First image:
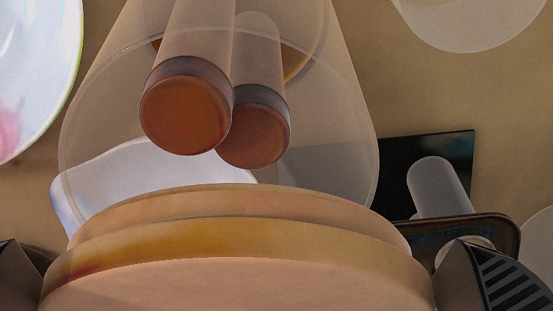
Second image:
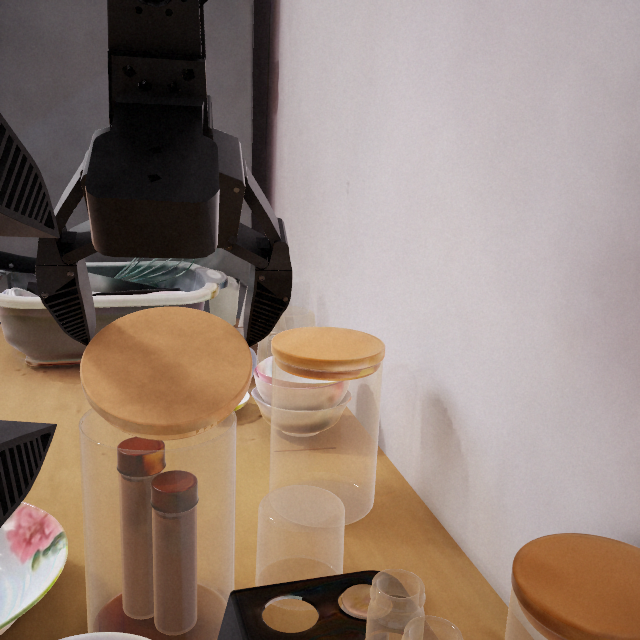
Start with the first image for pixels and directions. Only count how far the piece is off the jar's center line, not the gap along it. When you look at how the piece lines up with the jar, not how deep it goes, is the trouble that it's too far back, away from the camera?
Yes

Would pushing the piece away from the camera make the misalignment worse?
Yes

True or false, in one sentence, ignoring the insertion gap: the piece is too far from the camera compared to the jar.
True, it is too far from the camera.

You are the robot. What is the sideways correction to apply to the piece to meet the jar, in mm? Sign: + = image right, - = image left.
-7.4 mm

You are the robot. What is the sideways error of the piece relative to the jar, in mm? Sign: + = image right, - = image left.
+7.4 mm

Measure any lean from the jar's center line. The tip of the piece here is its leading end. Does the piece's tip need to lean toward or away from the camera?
It needs to lean away from the camera.

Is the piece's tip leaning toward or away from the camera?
It's leaning toward the camera.
